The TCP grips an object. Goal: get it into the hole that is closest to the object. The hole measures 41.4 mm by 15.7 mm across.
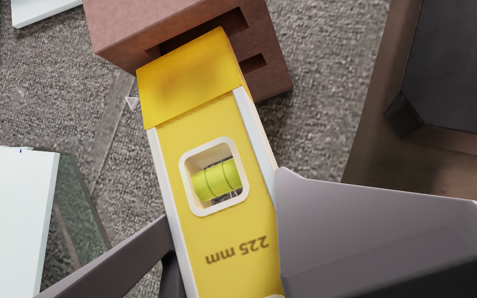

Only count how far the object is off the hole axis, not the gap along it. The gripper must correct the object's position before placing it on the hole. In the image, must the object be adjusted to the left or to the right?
To the right
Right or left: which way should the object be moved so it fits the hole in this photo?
right
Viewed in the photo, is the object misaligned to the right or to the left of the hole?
Left
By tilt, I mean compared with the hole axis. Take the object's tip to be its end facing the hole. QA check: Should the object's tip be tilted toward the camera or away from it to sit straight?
The tip should be tilted 7.9° toward the camera.
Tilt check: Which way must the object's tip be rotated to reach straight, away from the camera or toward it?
The tip must be rotated 7.9° toward the camera.
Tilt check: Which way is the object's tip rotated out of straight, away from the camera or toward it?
The tip is rotated 7.9° away from the camera.
